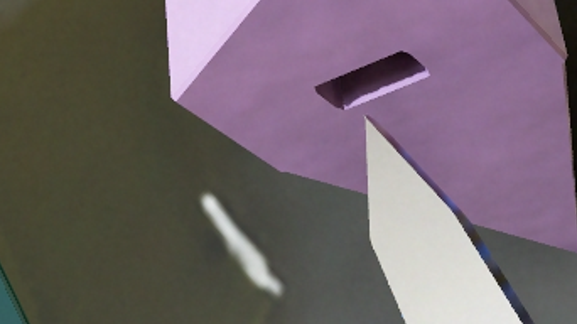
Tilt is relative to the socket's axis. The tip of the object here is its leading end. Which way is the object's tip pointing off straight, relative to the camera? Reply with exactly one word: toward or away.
away
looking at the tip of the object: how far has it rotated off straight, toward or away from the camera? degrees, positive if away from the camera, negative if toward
+5.5°
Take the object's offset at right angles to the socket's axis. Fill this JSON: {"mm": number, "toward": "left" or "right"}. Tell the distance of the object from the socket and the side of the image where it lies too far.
{"mm": 0.6, "toward": "left"}
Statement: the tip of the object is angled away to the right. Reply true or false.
false
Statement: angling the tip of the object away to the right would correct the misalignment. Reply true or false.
true
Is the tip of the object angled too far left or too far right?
Too far left
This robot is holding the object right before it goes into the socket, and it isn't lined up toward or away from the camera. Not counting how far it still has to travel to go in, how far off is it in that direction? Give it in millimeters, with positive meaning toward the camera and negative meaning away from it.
+2.4 mm
